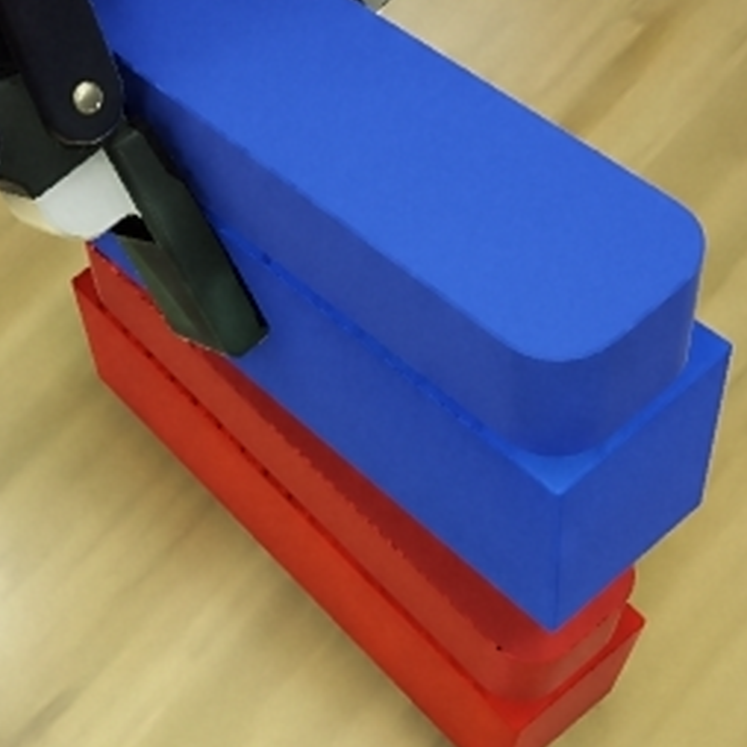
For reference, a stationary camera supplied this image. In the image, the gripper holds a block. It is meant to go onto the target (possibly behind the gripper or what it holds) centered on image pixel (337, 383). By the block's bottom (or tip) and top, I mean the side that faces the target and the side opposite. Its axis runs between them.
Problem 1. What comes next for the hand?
Swing the block's top 5° right and 6° to the near side, pivoting on its bottom. Then guide it straight on.

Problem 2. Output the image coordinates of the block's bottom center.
(335, 334)

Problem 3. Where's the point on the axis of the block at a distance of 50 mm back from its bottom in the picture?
(299, 110)

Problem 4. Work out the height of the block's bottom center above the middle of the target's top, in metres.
0.0161 m

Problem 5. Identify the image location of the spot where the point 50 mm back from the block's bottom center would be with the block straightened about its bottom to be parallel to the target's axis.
(333, 139)

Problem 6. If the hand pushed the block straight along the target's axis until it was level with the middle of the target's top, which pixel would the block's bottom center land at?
(336, 383)
